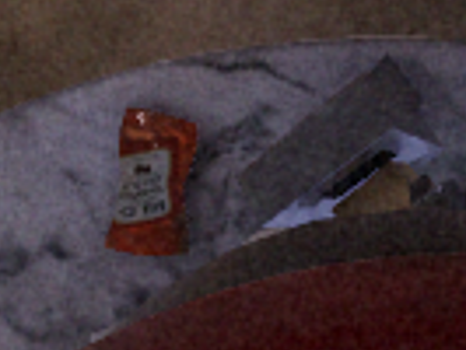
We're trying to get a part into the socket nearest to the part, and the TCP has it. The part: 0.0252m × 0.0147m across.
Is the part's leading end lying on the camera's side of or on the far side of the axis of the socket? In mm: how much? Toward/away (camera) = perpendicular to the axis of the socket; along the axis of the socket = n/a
Hard to tell from this view: somewhere between 9.0 mm to the camera's side and 8.0 mm to the far side. A closer look or another angle would help.

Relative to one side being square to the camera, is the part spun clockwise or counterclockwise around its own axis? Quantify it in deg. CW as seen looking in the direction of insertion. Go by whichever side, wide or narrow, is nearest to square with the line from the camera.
21.2° counterclockwise

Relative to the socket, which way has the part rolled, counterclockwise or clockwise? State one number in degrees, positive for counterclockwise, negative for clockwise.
4.7

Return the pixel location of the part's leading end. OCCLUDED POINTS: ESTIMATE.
(370, 185)

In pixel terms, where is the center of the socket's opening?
(358, 175)

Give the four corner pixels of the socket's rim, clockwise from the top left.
(316, 198), (382, 149), (398, 154), (337, 199)

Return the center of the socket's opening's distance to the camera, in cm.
18.6 cm

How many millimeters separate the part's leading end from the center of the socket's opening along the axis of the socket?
4.7 mm

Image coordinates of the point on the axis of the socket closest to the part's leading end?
(366, 188)

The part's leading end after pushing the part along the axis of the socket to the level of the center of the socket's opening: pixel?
(362, 172)

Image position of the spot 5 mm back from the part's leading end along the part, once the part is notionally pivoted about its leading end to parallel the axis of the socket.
(378, 198)
